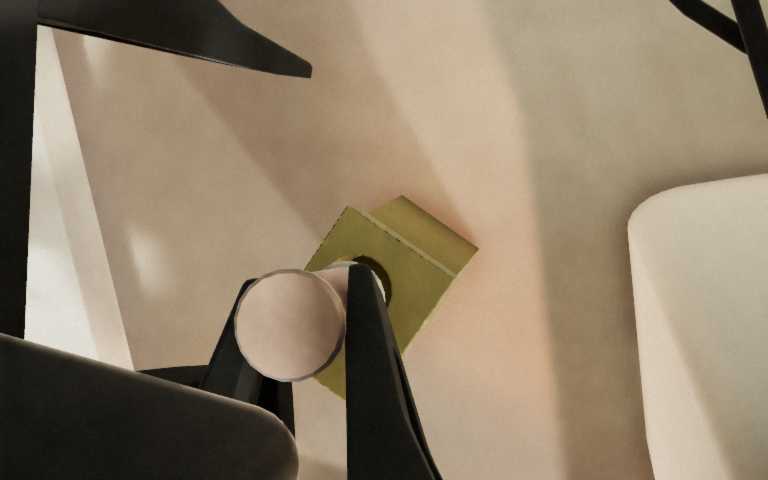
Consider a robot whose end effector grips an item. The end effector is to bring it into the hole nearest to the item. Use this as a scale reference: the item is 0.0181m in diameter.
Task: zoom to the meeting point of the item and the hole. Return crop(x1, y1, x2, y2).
crop(220, 200, 420, 400)
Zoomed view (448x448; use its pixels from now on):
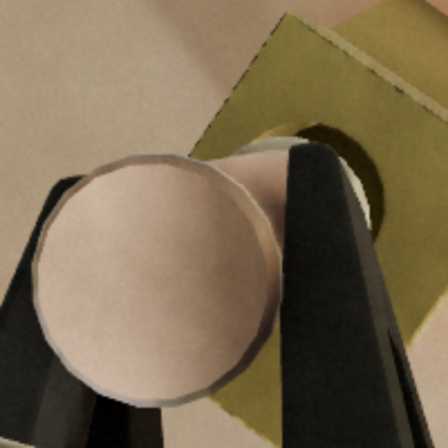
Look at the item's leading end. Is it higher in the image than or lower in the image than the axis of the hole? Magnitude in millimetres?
0.5 mm lower
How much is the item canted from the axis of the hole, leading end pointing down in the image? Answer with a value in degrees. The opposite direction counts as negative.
-1
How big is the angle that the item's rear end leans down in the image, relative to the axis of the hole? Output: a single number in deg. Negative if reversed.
1
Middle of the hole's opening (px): x=304, y=202
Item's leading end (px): x=285, y=222
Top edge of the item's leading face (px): x=285, y=136
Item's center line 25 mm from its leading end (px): x=235, y=245
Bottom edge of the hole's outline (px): x=304, y=284
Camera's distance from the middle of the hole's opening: 19.3 cm
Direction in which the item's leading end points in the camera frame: [0.13, 0.01, 0.99]
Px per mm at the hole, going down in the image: 7.9
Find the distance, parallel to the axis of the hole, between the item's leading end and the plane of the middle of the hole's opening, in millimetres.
Unclear when looking along the axis: probably 22 to 42 mm. A side view would settle it.
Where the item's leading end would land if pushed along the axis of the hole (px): x=329, y=206
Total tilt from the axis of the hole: 1°
